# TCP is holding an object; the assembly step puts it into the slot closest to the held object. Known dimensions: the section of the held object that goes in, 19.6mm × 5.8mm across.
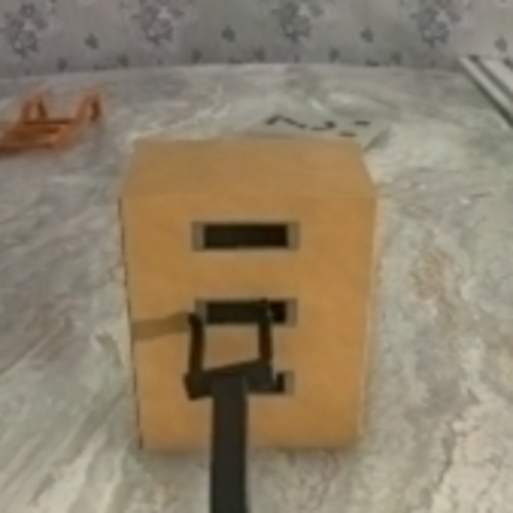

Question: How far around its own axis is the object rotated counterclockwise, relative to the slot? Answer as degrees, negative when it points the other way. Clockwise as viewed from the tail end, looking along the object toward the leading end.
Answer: 12
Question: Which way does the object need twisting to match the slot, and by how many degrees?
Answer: Clockwise, 12°
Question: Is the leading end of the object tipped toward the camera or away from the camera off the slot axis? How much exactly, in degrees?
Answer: 1° away
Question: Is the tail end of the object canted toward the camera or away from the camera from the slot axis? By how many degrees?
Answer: 1° toward
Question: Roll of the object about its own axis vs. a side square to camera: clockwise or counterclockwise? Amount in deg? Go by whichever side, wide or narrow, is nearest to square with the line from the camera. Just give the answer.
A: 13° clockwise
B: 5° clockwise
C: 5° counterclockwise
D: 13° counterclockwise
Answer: D
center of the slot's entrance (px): [245, 312]
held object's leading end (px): [229, 314]
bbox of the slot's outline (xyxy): [204, 300, 287, 324]
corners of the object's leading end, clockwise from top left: [188, 312], [266, 296], [271, 316], [193, 331]
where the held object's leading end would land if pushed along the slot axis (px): [229, 313]
